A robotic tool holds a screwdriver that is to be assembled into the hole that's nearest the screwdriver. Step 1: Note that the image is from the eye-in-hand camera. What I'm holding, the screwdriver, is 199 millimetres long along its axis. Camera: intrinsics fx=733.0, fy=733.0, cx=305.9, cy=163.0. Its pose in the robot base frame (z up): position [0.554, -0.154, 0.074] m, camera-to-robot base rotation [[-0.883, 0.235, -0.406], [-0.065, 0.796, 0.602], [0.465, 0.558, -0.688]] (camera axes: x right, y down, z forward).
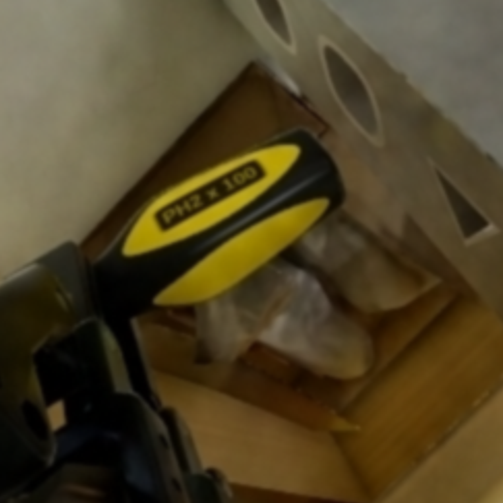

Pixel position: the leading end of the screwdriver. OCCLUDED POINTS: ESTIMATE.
(329, 160)

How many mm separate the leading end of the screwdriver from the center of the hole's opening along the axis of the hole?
17.3 mm

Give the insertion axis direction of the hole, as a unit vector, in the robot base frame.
[-0.94, -0.35, 0.00]

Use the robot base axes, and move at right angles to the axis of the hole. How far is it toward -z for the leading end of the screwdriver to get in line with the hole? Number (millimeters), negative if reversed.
16.2

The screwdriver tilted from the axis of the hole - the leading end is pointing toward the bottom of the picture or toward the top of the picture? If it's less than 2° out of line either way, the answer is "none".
none

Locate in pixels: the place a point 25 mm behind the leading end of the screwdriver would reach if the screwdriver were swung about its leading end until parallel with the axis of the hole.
(250, 206)

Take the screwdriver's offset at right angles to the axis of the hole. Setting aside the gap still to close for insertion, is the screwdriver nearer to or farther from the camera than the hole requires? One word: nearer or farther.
nearer

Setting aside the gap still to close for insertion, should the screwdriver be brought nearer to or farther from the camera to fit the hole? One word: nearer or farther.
farther

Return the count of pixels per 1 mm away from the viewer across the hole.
0.9

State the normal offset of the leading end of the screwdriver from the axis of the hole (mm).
16.6
